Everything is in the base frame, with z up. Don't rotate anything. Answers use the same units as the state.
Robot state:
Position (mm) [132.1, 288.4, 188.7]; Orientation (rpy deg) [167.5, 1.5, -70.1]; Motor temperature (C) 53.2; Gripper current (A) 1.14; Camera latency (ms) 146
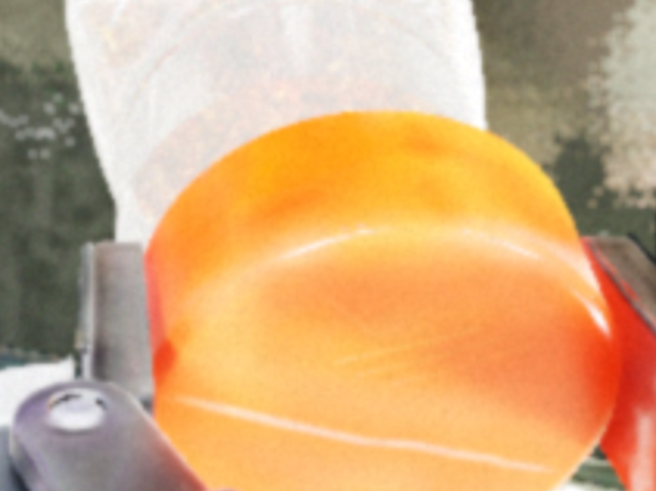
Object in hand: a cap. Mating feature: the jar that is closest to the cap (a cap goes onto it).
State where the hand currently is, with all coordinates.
[132.1, 288.4, 188.7]
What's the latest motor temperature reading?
53.2 C
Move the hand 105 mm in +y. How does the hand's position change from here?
[0.0, 105.0, 0.0]
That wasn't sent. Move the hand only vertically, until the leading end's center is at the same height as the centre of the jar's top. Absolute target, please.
[132.1, 288.4, 182.6]
